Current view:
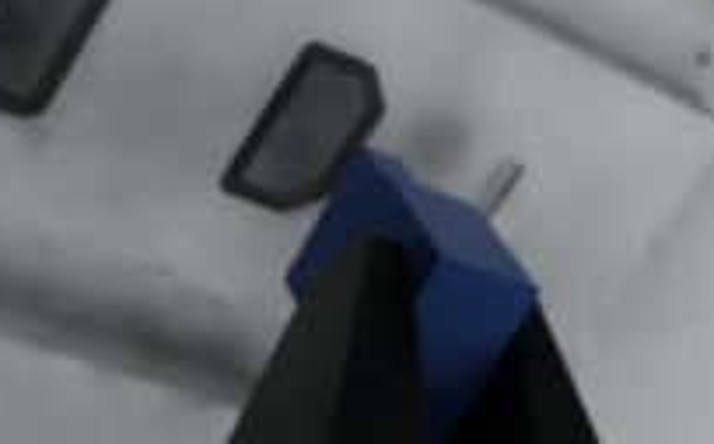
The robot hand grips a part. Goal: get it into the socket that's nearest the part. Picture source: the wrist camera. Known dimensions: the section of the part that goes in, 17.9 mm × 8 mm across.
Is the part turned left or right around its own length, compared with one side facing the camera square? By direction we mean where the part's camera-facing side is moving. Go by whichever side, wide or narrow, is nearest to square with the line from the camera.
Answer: Left

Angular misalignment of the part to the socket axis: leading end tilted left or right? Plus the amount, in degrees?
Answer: Left, 4.8 degrees

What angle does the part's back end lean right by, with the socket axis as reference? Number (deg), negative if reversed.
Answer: 4.8

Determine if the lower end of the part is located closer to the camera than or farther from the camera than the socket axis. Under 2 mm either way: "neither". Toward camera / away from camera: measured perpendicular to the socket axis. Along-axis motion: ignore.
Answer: neither

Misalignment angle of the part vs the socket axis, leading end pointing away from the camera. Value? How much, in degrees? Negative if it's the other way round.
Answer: 2.3

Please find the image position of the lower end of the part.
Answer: (350, 221)

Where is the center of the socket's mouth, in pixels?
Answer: (310, 134)

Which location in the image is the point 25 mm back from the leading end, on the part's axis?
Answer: (429, 353)

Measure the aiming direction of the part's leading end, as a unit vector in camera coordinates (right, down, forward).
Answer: [-0.33, -0.32, 0.89]

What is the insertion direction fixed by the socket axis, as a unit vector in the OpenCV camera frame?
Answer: [-0.27, -0.39, 0.88]

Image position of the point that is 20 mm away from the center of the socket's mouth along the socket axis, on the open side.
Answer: (348, 225)

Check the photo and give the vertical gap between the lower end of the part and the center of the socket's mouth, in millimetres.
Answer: 19 mm

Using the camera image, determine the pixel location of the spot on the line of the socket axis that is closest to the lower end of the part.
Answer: (346, 222)

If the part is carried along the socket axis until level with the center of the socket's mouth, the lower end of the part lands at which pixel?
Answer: (313, 133)

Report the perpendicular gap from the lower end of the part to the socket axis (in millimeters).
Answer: 0 mm
